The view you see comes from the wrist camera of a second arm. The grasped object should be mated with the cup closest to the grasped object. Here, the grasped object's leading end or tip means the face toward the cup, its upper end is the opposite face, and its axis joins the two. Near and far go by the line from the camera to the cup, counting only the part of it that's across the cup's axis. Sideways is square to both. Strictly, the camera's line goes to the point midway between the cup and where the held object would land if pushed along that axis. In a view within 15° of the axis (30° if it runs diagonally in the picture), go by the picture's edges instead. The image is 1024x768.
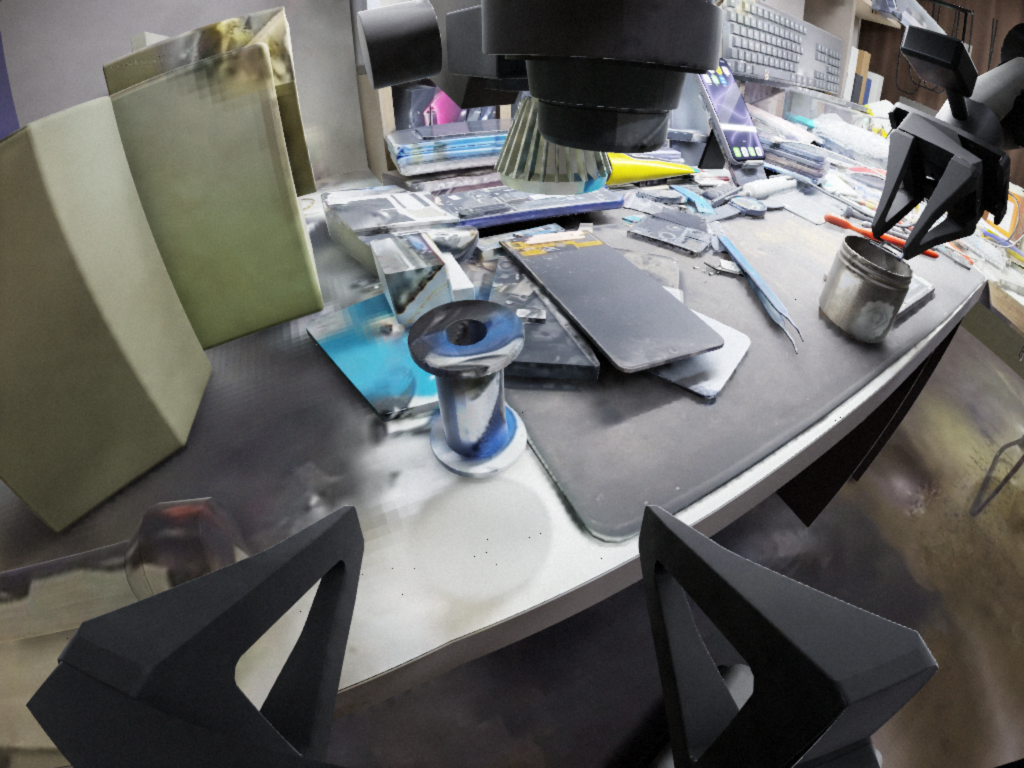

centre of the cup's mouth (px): (878, 254)
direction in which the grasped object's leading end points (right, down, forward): [0.23, 0.67, 0.71]
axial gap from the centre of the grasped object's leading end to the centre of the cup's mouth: 5.2 mm
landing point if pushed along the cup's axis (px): (885, 256)
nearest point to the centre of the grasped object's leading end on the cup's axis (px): (881, 248)

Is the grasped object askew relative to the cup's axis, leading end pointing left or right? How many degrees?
right, 5 degrees

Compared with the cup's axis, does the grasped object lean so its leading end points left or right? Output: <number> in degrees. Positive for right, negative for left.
5

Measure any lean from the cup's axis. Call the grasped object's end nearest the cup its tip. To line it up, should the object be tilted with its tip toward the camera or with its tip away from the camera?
Tilt it 12° with its tip toward the camera.

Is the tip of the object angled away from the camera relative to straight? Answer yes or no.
yes

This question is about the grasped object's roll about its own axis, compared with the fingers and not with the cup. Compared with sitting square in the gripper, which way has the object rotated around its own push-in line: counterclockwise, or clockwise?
It has rotated counterclockwise, by 13 degrees.

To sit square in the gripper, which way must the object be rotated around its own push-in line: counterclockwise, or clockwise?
It must be rotated clockwise, by 13 degrees.

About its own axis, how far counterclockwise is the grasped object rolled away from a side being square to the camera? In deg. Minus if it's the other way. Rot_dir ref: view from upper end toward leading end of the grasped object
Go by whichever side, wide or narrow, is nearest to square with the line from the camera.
-13
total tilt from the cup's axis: 13 degrees
